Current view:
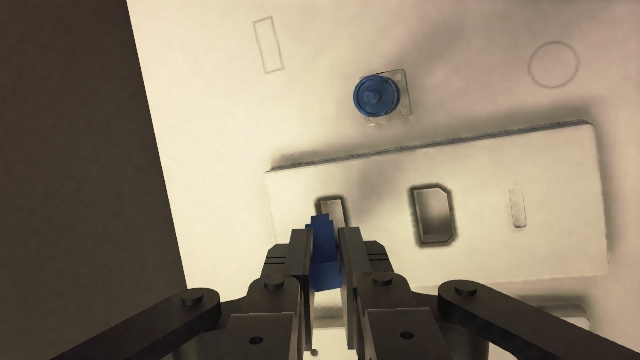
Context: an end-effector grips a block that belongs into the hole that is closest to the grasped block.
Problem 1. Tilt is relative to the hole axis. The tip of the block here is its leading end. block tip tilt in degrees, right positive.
-15
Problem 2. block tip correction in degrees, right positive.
15
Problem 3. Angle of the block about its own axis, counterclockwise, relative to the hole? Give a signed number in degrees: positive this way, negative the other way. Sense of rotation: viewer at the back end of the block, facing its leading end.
2
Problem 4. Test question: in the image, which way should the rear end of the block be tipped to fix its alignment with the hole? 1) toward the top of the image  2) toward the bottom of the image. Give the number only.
1
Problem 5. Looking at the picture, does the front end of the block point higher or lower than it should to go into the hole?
higher
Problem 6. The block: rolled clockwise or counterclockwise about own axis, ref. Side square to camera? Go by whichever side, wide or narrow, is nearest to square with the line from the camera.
Counterclockwise
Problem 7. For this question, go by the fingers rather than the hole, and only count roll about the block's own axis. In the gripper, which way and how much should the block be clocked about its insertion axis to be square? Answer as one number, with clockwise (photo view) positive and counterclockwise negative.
11°
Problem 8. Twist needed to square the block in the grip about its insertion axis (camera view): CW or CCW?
CW
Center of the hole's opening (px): [334, 226]
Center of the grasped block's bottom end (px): [325, 236]
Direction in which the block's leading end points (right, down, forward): [0.00, -0.35, 0.94]
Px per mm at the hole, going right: 2.6
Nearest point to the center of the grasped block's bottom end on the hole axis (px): [325, 235]
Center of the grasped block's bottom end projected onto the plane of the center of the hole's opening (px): [334, 227]
